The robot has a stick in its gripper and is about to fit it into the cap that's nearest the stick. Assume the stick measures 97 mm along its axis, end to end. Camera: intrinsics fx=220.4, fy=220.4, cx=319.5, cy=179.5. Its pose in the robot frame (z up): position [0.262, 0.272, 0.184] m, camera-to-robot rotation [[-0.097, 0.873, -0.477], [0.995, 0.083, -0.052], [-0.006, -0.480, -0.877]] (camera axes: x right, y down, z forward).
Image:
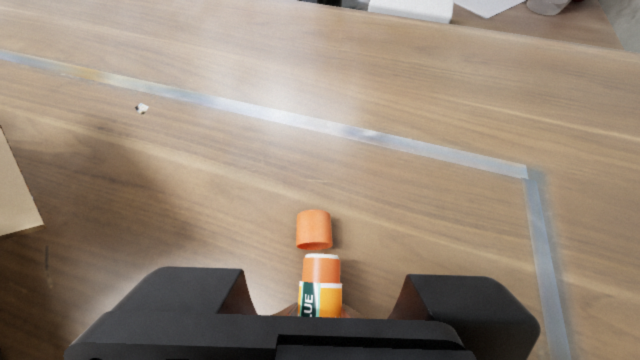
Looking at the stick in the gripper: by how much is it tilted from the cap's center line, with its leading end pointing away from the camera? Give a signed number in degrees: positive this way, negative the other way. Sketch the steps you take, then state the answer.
If it were straight, the stick would be seen about 80° from end-on
It's seen about 85° from end-on
Its rear end leans 85 - 80 = 5° farther from the camera, so its leading end points closer to the camera
So: -5

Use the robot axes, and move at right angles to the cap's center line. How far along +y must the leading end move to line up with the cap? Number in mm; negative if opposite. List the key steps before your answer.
Move right ≈ -5.3 mm, along [-0.13, 0.99, -0.01]
Move farther from the camera ≈ 13.7 mm, along [0.00, -0.01, -1.00]
y: -5.3 × 0.99 + 13.7 × -0.01 = -5.4 mm
So: -5.4

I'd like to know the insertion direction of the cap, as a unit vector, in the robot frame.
[-0.99, -0.13, 0.00]

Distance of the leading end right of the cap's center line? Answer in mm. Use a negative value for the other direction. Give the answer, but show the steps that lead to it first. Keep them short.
Leading end at (322, 255), cap at (314, 246)
Gap along the axis ≈ 9.0 mm
Pushed straight in, it lands at (321, 241)
Its miss has a component of 7.2 px right
Scale that way ≈ 1.37 px/mm
Offset = 7.2 / 1.37 = 5.3 mm
So: 5.3

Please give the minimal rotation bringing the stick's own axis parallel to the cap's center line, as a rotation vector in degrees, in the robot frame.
[1, -5, 5]

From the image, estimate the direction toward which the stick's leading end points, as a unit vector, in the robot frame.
[-0.99, -0.05, 0.09]

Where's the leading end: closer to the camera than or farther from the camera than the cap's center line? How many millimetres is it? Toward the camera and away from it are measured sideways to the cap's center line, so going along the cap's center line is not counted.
Can't tell exactly from this view: somewhere between 17.0 mm closer and 2.0 mm closer. A closer look or another angle would help.

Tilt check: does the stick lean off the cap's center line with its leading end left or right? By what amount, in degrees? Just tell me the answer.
5 degrees right

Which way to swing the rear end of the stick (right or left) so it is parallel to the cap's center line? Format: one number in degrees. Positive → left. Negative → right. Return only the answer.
-5
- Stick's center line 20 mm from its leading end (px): (320, 287)
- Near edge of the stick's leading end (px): (322, 253)
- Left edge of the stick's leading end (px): (305, 254)
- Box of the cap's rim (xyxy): [297, 242, 331, 249]
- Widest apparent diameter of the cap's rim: 33 px
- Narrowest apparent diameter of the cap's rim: 7 px
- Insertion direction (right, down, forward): [-0.03, -0.88, 0.48]
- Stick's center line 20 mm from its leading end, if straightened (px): (323, 287)
